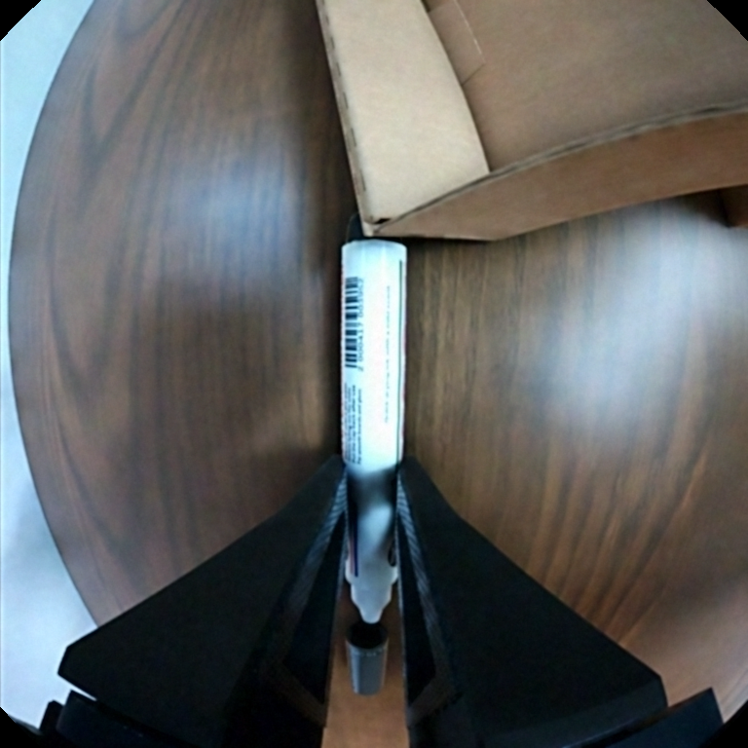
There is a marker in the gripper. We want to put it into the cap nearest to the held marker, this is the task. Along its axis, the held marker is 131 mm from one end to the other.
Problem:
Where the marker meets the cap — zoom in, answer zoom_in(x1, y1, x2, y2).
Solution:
zoom_in(300, 580, 410, 690)
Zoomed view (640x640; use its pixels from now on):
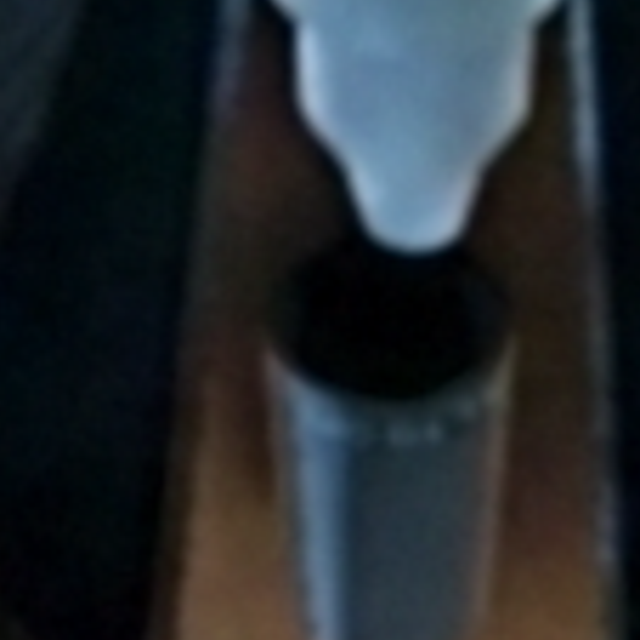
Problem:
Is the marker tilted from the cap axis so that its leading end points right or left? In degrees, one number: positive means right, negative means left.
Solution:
0
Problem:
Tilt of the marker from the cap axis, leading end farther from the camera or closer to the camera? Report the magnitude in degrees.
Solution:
1° closer
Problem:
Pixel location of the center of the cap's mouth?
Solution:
(388, 314)
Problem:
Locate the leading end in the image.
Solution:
(413, 282)
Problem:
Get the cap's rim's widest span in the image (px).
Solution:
217
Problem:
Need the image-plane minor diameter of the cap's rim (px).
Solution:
154
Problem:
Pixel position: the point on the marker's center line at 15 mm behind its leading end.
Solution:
(414, 121)
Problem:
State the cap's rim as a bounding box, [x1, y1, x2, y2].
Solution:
[280, 239, 497, 394]
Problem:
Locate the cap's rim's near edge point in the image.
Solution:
(387, 394)
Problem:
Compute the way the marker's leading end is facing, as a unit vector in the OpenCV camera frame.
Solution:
[-0.01, 0.99, 0.13]
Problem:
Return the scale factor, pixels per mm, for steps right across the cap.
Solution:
16.2
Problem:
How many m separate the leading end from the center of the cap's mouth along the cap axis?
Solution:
0.004 m
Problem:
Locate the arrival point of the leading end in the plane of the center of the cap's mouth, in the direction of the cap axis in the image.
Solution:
(413, 320)
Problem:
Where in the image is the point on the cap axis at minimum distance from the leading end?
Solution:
(388, 276)
